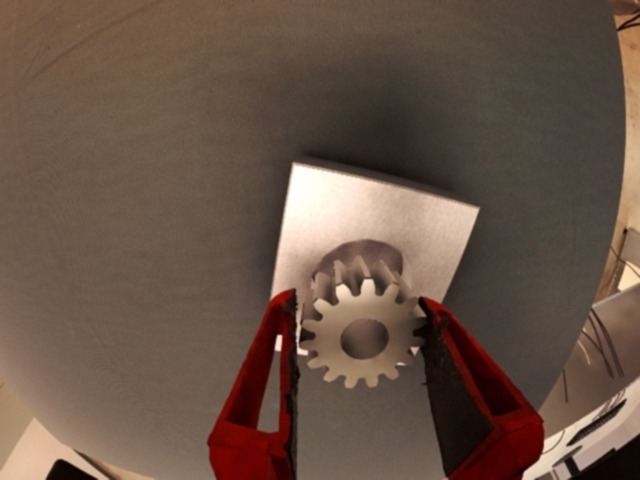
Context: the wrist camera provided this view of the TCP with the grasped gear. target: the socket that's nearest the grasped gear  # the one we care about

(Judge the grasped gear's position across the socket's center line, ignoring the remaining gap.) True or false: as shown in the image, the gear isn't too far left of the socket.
False
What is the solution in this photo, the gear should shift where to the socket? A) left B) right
B
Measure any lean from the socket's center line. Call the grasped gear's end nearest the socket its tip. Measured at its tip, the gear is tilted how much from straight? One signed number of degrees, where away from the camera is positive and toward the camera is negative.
+11°
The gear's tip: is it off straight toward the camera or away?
Away, by 11°.
